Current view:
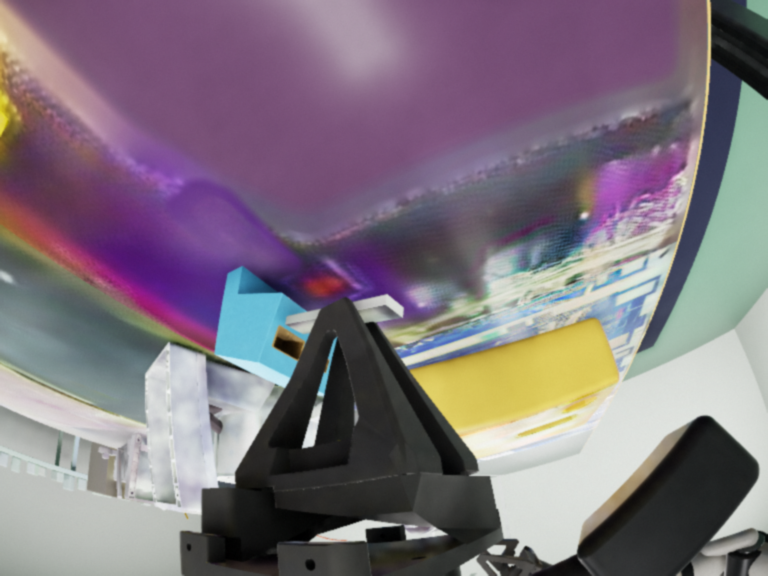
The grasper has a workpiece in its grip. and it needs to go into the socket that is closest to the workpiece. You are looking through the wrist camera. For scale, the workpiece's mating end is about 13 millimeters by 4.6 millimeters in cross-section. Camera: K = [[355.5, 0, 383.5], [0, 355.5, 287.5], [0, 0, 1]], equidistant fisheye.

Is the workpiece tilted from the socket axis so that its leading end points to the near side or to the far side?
far side
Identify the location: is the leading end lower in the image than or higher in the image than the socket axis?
higher
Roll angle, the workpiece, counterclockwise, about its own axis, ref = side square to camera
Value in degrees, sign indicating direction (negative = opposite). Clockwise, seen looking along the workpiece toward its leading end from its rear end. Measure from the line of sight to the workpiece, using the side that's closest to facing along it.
-29
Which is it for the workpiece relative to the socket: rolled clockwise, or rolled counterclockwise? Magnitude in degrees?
3° counterclockwise
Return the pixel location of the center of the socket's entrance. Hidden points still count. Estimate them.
(289, 343)
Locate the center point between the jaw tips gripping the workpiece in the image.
(345, 310)
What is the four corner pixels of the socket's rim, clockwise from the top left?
(280, 326), (303, 341), (298, 360), (273, 346)
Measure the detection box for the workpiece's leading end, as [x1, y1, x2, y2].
[285, 315, 305, 334]
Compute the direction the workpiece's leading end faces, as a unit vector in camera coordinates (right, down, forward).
[-0.84, 0.19, 0.50]
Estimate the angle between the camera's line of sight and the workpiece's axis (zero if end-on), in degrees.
45
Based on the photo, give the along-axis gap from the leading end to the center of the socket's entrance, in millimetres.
3
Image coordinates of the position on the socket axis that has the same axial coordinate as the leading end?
(294, 344)
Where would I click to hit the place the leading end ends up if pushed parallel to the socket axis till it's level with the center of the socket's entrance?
(290, 325)
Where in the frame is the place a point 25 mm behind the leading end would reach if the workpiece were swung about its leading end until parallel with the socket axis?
(336, 327)
